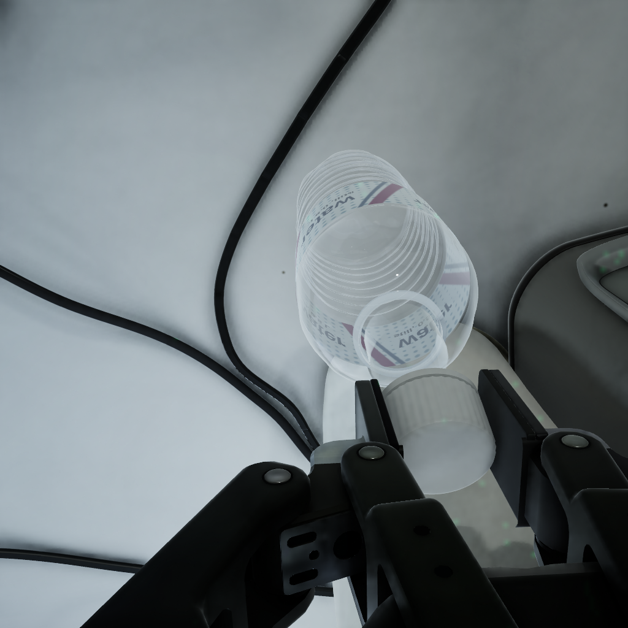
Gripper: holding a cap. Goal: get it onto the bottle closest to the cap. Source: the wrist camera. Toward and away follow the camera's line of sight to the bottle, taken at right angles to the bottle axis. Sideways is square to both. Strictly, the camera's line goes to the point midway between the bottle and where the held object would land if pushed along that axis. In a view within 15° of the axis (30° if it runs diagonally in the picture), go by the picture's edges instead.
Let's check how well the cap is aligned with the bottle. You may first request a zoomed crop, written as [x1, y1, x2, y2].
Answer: [320, 260, 540, 480]
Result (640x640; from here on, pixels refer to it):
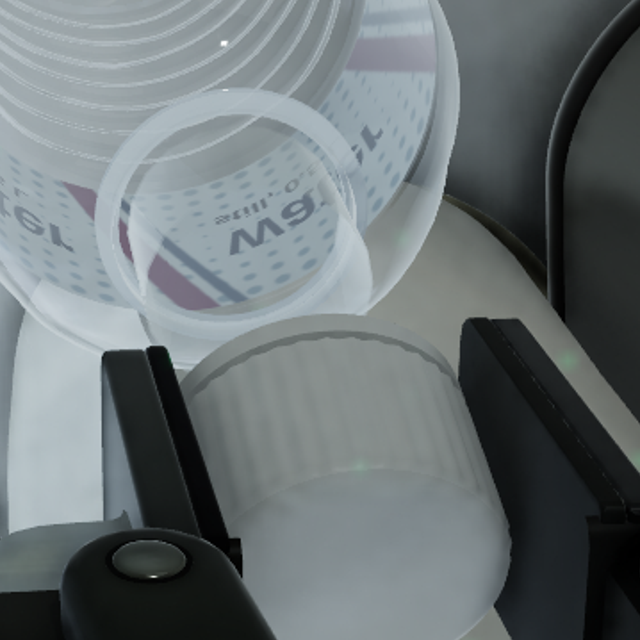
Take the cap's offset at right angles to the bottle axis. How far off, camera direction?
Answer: 6.7 mm too far from the camera.
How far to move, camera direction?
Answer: 6.7 mm toward the camera.
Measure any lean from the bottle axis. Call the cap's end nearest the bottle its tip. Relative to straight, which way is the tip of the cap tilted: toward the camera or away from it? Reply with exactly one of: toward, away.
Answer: toward
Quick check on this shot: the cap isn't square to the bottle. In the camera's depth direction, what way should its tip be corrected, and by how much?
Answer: Away from the camera, 13°
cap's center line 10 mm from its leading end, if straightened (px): (333, 489)
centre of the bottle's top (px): (257, 291)
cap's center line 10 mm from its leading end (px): (333, 510)
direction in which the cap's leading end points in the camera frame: [-0.05, -0.59, 0.80]
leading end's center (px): (310, 428)
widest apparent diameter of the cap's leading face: 307 px
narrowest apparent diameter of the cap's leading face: 213 px
